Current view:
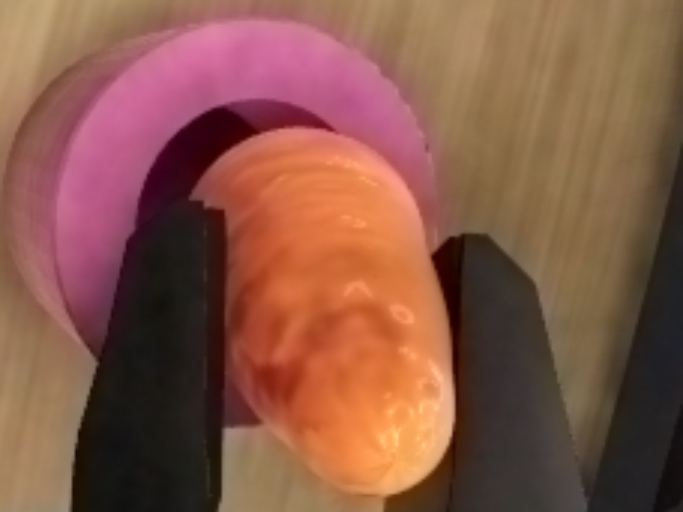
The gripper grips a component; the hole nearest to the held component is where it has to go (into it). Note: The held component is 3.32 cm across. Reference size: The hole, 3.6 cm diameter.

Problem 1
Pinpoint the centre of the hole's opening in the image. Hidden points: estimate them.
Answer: (258, 226)
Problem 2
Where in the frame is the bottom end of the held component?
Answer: (292, 235)
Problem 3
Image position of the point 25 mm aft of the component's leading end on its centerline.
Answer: (325, 309)
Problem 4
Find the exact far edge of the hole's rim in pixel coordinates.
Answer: (366, 257)
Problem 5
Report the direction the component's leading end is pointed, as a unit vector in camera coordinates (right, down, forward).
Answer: [-0.24, -0.37, 0.90]
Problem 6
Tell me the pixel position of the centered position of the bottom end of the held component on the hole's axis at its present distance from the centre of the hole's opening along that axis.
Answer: (273, 230)
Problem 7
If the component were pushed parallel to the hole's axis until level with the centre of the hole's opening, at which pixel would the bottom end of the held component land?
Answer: (277, 230)
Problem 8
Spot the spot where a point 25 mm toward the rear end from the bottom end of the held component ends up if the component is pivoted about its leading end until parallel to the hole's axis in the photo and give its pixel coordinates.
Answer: (374, 259)
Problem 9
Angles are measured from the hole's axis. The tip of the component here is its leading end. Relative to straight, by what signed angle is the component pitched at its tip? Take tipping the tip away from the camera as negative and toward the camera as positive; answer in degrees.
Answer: -8°
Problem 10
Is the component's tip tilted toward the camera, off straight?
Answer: No.
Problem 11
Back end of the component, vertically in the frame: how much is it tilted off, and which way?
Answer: 17°, down
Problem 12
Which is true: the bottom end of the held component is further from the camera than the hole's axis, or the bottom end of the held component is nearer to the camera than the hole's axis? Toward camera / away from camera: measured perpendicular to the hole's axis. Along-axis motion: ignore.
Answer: Further
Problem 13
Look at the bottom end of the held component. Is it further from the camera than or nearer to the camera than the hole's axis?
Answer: Further
